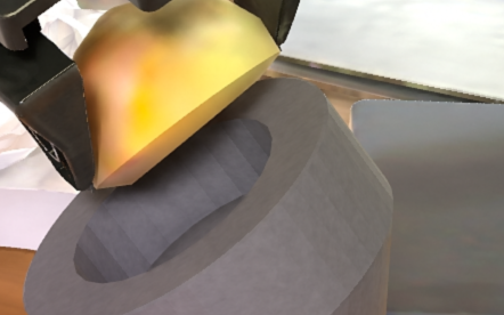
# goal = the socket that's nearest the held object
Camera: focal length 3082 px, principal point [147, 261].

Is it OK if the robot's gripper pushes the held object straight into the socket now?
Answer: Not yet. Tilt the held object's rear end 23 deg nearer to the camera, pivoting on its leading end. Shift the held object 17.2 mm to the left and 1.7 mm nearer to the camera. Then guide it straight in.

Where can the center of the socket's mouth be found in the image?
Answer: [171, 199]

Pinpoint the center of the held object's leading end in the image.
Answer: [198, 131]

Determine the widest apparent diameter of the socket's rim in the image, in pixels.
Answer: 241 px

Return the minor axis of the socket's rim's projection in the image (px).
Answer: 95 px

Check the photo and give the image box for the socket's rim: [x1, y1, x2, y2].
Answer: [73, 118, 272, 283]

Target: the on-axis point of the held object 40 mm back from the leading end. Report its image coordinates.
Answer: [107, 18]

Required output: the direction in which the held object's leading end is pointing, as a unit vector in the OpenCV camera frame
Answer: [0.63, 0.78, 0.00]

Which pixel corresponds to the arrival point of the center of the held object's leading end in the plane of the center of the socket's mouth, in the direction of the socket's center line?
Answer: [219, 159]

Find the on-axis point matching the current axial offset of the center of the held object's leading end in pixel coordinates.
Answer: [150, 171]
